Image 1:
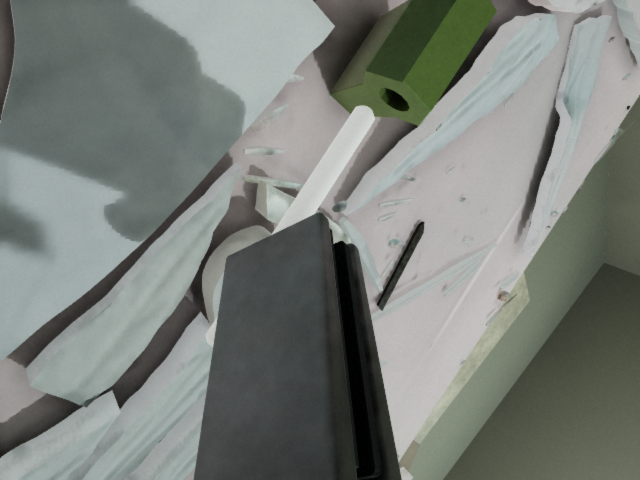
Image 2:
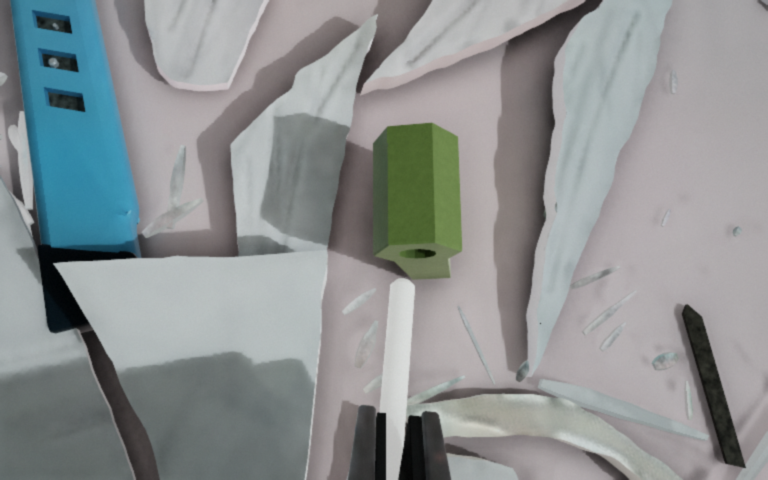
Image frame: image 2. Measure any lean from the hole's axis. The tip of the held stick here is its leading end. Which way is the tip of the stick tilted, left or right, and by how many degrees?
Right, 4.9 degrees
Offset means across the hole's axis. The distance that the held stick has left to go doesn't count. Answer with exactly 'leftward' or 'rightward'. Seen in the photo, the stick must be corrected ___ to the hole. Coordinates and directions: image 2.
rightward
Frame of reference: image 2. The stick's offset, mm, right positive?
-4.1 mm
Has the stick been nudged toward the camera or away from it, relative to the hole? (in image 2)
Away from it
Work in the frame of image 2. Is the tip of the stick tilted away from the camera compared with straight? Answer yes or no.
yes
